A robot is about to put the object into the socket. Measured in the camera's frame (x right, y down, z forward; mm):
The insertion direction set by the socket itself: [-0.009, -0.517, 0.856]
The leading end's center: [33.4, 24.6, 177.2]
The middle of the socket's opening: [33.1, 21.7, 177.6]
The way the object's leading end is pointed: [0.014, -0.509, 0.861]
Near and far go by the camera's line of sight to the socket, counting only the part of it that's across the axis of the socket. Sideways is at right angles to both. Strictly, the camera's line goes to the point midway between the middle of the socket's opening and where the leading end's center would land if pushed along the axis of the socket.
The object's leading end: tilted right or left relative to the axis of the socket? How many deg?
Right, 1 degree
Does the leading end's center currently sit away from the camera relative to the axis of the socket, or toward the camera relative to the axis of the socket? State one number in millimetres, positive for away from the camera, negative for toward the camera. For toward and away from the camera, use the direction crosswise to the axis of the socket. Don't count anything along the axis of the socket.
2
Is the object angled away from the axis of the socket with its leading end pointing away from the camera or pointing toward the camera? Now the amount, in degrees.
Away, 1 degree
